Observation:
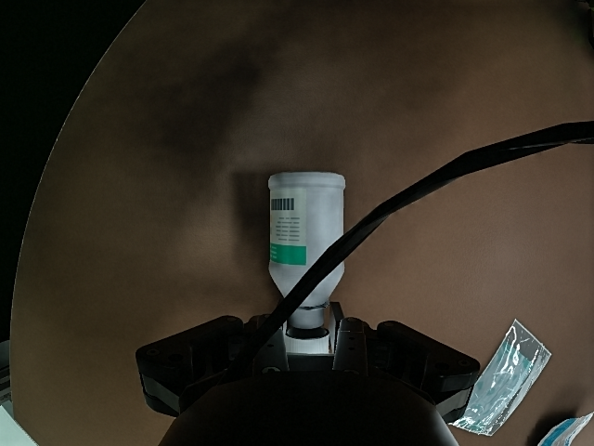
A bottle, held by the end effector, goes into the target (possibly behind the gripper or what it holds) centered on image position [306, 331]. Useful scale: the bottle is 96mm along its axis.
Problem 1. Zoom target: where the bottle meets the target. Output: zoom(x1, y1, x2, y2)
zoom(220, 190, 410, 380)
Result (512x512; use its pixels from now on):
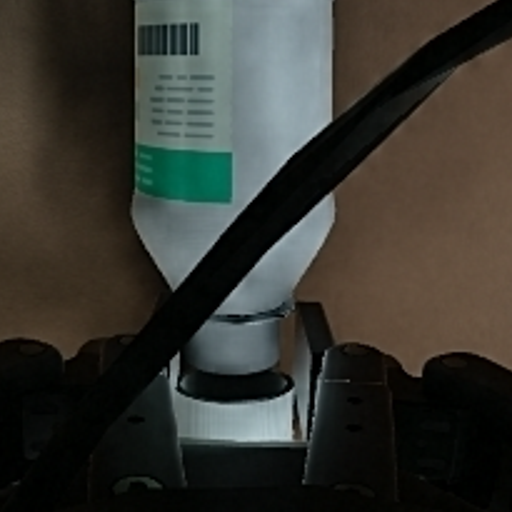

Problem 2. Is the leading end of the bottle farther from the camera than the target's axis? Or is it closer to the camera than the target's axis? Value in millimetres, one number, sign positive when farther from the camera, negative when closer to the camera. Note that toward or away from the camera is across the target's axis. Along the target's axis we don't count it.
3.1

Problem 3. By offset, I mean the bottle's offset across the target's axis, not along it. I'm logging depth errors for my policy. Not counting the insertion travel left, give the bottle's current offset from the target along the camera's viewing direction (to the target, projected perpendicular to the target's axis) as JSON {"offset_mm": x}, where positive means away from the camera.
{"offset_mm": 3.1}

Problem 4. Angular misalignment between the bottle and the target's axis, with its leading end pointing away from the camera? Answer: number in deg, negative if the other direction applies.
4.7

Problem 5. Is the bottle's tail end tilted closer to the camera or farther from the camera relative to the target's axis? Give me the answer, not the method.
closer

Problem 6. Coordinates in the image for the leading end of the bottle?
[231, 357]

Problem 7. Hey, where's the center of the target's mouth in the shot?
[233, 382]

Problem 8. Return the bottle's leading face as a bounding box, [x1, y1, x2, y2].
[184, 340, 279, 376]

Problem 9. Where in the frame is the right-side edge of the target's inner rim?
[286, 382]

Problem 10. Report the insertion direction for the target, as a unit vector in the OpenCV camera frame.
[0.00, 1.00, -0.04]

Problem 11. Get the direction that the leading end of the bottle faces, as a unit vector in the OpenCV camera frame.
[0.00, 1.00, 0.04]

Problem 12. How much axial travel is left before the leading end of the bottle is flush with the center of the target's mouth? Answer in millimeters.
5.7 mm

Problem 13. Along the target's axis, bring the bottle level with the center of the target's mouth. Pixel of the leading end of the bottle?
[231, 378]
